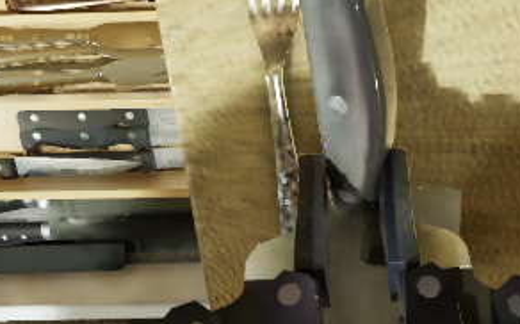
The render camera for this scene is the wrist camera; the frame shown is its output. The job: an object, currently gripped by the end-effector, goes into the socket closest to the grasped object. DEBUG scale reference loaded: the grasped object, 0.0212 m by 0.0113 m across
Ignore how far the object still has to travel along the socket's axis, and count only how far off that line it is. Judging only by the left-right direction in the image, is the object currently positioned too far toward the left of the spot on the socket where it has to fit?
Yes

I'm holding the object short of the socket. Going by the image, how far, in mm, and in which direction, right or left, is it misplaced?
9 mm, left

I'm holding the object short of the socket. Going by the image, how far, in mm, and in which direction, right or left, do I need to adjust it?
9 mm, right

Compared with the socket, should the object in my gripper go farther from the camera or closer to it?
It should go closer to the camera.

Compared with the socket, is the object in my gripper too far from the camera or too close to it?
It's too far from the camera.

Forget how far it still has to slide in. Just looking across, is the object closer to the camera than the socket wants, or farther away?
farther away

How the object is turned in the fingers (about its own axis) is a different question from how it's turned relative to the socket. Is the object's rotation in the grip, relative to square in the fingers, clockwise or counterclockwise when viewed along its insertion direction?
Clockwise

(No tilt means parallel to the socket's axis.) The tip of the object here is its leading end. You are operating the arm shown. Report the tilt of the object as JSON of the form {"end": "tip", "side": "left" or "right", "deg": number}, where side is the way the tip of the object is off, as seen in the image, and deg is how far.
{"end": "tip", "side": "left", "deg": 4.4}

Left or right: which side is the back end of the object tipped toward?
Right

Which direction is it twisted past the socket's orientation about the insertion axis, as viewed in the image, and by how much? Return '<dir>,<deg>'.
clockwise,12.4
